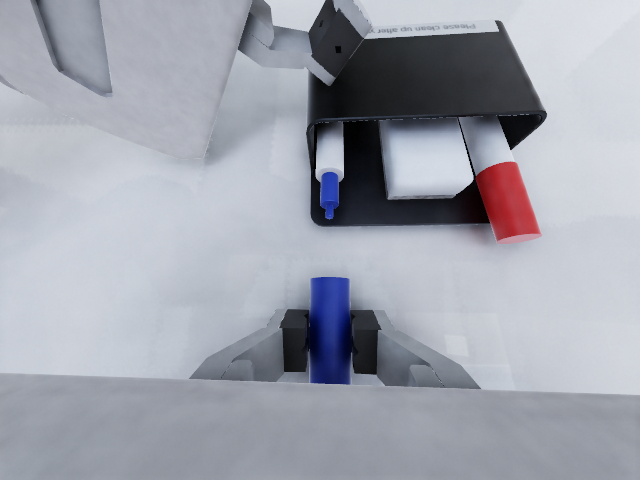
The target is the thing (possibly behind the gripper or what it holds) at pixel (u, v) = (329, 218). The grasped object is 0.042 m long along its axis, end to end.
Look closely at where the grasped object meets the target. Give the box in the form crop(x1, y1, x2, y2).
crop(190, 140, 420, 370)
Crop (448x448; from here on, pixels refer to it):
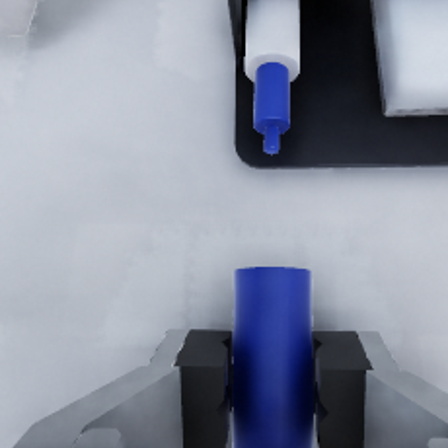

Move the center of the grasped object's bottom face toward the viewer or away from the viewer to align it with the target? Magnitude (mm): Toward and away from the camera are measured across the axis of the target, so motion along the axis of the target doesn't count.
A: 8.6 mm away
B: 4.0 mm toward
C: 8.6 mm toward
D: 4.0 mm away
A

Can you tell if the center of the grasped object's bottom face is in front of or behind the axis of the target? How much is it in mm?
in front, 8.6 mm

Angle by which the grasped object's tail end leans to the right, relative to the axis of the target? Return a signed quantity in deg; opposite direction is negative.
0

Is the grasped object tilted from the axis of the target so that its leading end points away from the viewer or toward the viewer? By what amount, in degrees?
0°
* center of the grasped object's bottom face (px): [272, 271]
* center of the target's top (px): [271, 152]
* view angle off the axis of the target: 66°
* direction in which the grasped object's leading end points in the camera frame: [0.01, -0.95, 0.31]
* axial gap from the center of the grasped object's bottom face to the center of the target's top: 35.5 mm
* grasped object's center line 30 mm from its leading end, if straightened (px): [273, 411]
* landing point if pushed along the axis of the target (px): [271, 139]
